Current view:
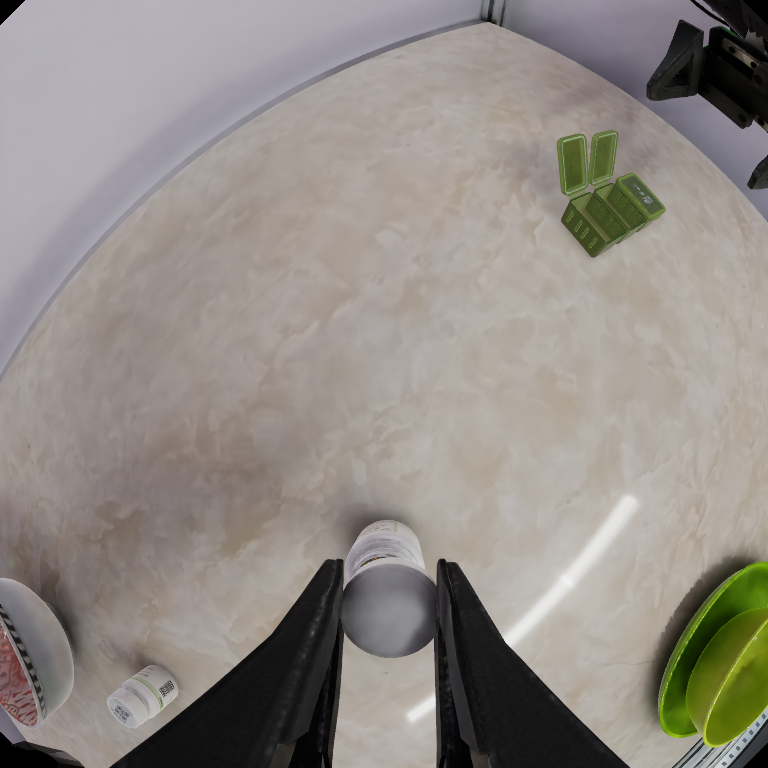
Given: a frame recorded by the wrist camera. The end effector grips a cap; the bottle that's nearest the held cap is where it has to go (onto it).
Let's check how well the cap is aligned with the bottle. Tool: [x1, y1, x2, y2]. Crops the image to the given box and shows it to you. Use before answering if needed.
[300, 480, 500, 680]
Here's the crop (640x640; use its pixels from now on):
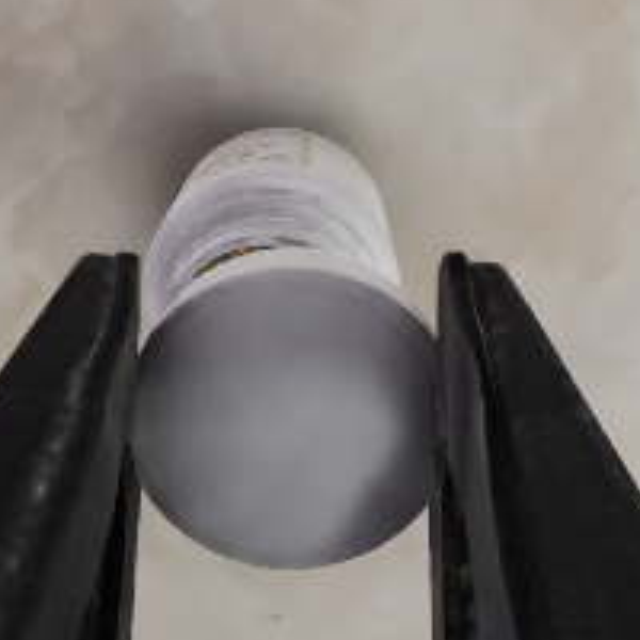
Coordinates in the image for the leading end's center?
[292, 390]
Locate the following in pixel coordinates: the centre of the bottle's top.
[265, 332]
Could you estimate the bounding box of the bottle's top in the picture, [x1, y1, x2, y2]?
[161, 236, 367, 421]
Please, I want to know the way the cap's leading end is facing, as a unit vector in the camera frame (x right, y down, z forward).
[0.03, 0.34, 0.94]
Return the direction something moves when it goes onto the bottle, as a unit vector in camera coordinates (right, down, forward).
[0.04, 0.22, 0.97]
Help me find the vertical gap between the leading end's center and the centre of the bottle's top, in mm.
27 mm
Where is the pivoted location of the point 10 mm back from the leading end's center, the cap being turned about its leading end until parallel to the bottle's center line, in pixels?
[290, 430]
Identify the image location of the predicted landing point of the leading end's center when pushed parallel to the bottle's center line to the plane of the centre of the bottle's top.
[297, 307]
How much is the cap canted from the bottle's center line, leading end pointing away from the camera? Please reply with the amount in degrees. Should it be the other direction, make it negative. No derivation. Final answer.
7
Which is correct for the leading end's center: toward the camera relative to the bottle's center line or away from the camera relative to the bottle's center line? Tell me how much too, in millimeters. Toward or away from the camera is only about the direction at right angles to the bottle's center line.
toward, 4 mm
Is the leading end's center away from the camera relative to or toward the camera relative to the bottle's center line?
toward
